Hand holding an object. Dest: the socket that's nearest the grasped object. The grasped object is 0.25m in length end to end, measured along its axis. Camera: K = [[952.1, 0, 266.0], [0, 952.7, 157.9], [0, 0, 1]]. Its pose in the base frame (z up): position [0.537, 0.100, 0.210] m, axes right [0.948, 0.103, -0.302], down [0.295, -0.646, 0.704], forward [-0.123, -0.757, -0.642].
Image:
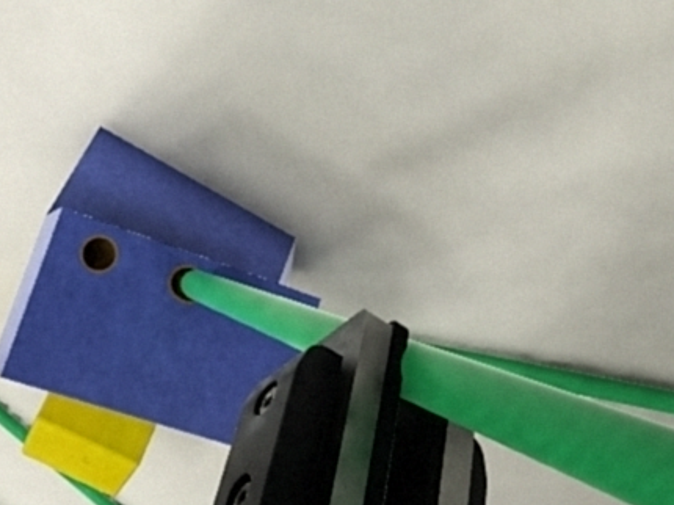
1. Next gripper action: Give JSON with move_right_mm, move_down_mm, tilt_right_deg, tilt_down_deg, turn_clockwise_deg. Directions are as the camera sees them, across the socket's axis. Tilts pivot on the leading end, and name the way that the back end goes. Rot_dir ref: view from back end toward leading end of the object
{"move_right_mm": 0.2, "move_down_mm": 0.0, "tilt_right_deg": 2, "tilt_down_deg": -5, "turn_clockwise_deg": 0}
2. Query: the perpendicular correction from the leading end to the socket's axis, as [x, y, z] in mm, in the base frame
[0.1, 0.0, -0.1]
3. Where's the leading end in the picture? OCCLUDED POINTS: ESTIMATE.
x=196, y=284
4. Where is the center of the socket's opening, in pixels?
x=188, y=284
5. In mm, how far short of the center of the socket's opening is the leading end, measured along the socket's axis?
Unclear when looking along the axis: roughly 0 to 27 mm. A look from the side would help.
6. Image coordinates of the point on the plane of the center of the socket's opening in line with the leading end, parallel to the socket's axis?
x=187, y=284
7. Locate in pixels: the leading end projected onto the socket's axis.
x=196, y=284
